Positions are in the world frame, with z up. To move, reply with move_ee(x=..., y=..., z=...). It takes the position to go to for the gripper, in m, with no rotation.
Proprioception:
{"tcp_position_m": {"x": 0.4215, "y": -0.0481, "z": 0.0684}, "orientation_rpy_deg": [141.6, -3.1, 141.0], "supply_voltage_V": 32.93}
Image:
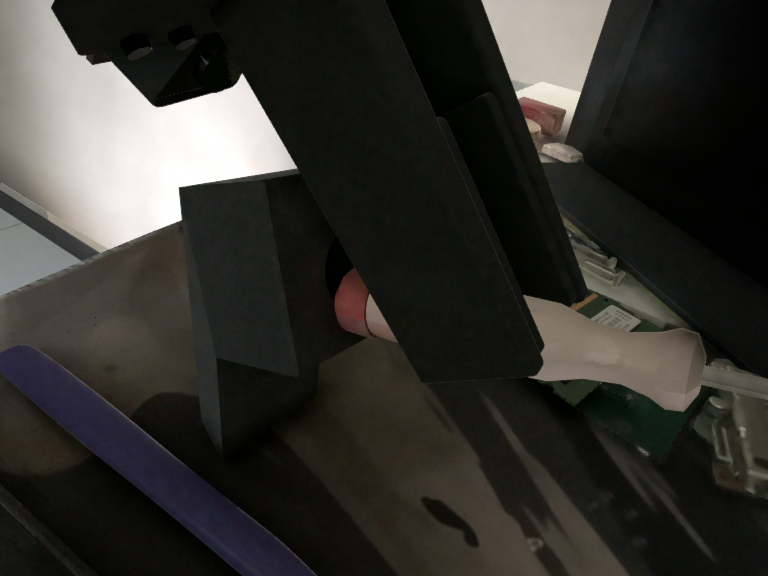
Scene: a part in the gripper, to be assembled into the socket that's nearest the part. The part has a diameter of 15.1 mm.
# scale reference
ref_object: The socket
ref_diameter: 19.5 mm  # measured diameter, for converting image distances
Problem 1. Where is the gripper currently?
{"x": 0.4215, "y": -0.0481, "z": 0.0684}

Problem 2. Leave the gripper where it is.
move_ee(x=0.4215, y=-0.0481, z=0.0684)
